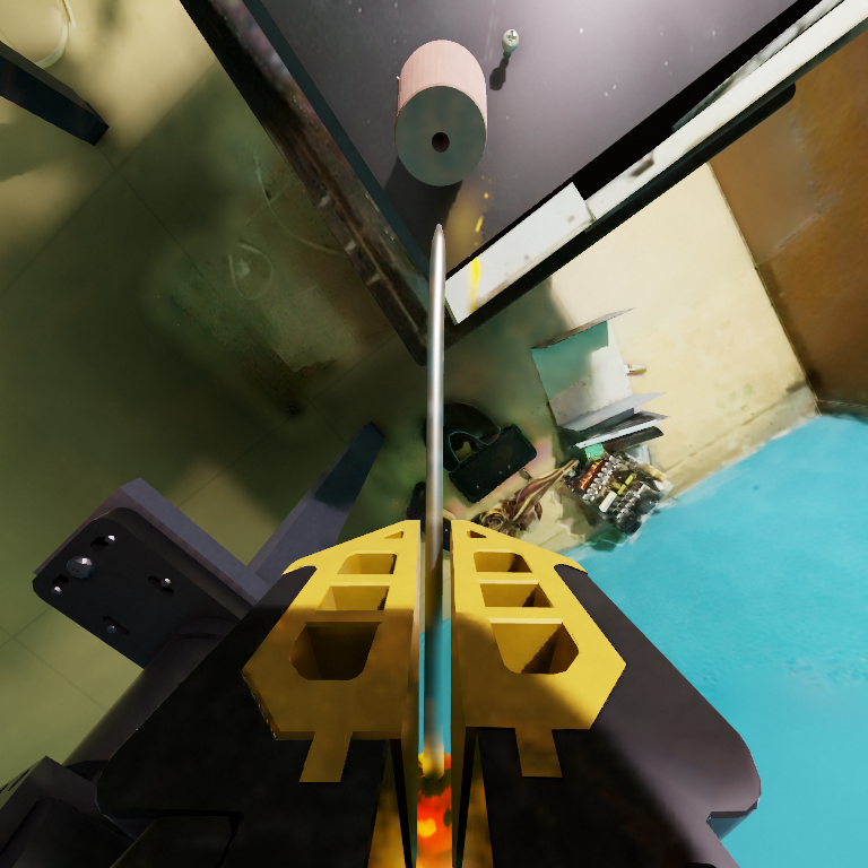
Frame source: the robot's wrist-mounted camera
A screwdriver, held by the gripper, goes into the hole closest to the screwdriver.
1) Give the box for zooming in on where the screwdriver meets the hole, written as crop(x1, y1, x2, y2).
crop(350, 80, 580, 310)
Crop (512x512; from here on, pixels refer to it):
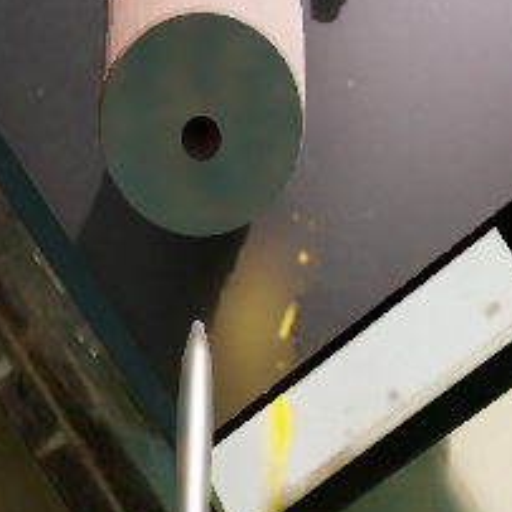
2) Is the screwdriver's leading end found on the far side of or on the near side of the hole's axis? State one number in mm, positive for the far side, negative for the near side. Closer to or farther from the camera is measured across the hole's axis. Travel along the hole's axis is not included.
0.1
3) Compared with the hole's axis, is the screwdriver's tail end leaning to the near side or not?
no
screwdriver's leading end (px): (197, 324)
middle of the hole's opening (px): (201, 139)
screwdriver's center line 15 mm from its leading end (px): (196, 428)
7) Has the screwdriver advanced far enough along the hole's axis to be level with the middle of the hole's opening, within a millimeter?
no
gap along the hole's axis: 32.6 mm
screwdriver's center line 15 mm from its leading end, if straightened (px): (195, 419)
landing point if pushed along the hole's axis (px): (201, 139)
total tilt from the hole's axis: 7°
